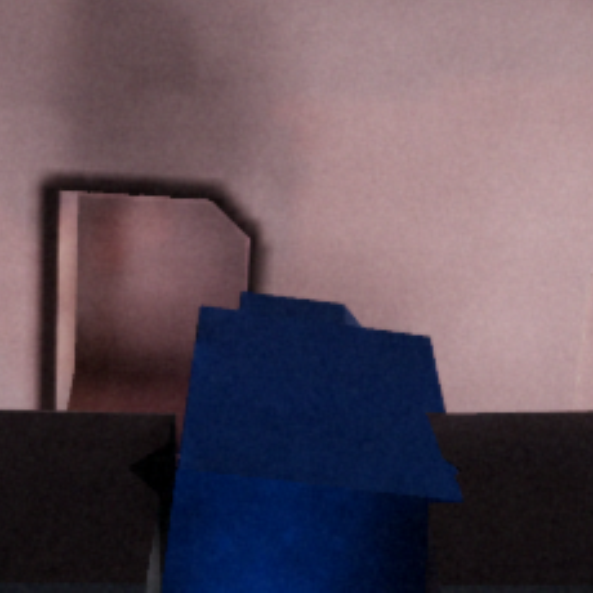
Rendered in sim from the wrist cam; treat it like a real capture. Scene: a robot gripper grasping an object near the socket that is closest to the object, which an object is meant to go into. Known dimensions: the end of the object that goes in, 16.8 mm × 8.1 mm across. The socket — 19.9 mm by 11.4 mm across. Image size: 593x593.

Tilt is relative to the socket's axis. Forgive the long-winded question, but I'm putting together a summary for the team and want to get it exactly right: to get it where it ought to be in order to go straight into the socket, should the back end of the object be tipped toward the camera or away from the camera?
Away
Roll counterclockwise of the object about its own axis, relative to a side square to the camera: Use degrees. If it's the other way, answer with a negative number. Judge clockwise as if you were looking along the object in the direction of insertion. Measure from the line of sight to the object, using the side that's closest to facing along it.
-6
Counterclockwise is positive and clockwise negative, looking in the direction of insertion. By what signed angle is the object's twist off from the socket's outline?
-4°
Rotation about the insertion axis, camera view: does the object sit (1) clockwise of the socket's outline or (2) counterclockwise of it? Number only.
1
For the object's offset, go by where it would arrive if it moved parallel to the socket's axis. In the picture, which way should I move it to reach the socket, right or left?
left
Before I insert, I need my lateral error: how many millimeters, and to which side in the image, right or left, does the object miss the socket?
8.6 mm, right
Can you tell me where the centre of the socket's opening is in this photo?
(149, 345)
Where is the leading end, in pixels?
(291, 442)
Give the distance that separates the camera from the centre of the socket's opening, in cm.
11.7 cm
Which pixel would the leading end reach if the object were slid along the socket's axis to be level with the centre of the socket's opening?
(293, 346)
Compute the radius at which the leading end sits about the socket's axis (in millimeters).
8.7 mm
